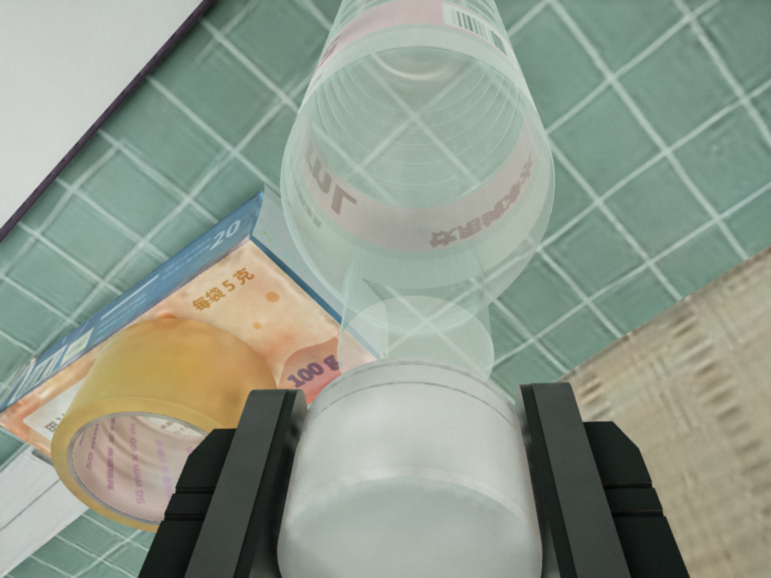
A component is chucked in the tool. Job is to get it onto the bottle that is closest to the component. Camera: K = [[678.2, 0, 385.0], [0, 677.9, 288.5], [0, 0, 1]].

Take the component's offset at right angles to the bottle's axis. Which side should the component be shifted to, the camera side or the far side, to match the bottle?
The far side, 2 mm.
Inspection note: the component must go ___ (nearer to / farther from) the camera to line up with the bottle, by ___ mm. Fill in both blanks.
Farther from, 2 mm
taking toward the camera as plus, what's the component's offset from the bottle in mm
+2 mm
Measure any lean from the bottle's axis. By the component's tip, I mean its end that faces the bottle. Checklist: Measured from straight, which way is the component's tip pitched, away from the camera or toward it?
The tip is pitched 5° away from the camera.
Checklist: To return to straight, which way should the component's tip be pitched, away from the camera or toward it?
The tip should be pitched 5° toward the camera.
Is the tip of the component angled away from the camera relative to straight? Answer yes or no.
yes
